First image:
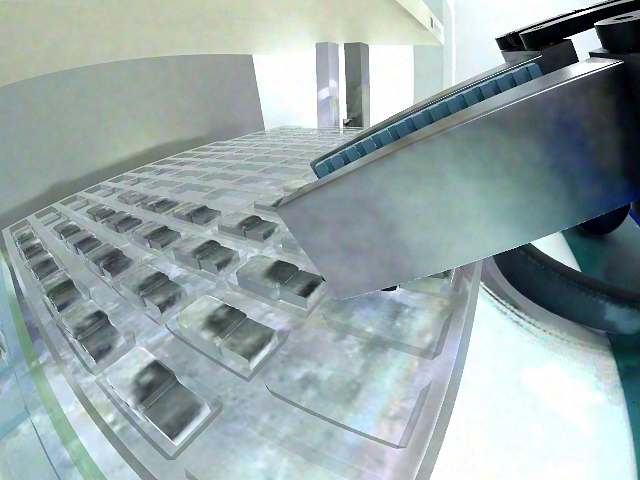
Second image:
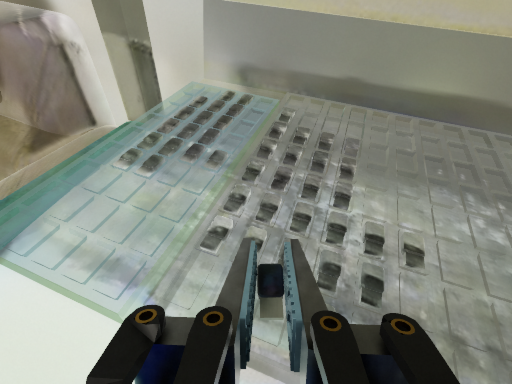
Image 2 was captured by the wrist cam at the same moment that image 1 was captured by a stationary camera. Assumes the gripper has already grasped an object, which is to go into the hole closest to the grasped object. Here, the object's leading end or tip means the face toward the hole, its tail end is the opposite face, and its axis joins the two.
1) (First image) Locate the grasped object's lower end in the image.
[379, 274]
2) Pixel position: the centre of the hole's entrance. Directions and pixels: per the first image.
[390, 312]
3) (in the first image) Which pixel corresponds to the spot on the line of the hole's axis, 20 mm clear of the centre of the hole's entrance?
[396, 251]
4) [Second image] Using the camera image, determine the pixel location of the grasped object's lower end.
[270, 292]
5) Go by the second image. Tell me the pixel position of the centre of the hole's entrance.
[271, 310]
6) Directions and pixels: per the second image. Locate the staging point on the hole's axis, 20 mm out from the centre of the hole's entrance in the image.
[274, 294]
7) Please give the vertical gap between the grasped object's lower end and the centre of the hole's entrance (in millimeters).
14
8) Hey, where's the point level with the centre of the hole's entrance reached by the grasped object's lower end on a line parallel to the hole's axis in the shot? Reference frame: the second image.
[268, 303]
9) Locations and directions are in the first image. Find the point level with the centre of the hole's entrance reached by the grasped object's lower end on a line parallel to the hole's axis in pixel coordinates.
[376, 315]
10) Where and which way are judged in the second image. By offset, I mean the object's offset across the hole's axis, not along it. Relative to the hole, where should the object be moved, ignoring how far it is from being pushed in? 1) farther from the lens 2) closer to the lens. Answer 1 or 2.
2
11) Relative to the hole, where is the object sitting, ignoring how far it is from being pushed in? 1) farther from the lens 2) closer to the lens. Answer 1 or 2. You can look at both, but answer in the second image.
1
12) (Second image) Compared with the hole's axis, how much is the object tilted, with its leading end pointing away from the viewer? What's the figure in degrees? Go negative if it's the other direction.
7
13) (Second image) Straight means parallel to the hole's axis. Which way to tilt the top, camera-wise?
Away from the camera.
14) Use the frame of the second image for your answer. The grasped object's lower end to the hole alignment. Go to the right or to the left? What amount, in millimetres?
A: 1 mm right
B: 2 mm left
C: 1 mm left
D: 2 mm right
D
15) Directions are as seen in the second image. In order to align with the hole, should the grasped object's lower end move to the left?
no
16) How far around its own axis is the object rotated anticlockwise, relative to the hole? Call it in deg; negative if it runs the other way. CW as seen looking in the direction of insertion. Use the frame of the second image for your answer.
20
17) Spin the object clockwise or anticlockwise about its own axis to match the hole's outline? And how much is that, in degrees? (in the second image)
20° clockwise
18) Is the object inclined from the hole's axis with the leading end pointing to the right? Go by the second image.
yes
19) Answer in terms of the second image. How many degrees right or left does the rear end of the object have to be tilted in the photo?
3° right.
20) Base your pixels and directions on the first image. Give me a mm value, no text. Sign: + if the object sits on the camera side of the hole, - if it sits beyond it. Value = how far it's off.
2
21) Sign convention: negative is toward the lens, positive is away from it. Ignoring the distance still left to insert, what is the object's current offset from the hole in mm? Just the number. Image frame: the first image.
-2
